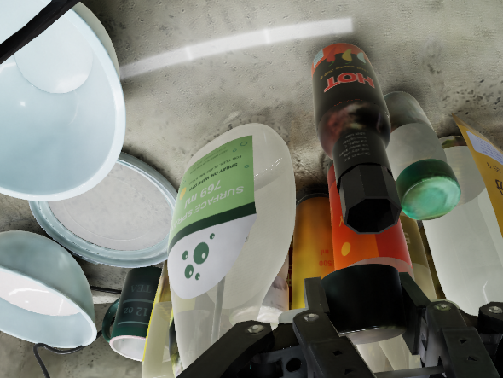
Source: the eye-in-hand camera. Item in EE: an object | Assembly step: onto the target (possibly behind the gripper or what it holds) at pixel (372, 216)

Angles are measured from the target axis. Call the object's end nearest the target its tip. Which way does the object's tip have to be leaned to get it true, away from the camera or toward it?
Away
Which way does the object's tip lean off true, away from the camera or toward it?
Toward
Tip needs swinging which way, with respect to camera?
Away from the camera.
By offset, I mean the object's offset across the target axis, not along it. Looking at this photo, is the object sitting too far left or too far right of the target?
It's sitting too far left.
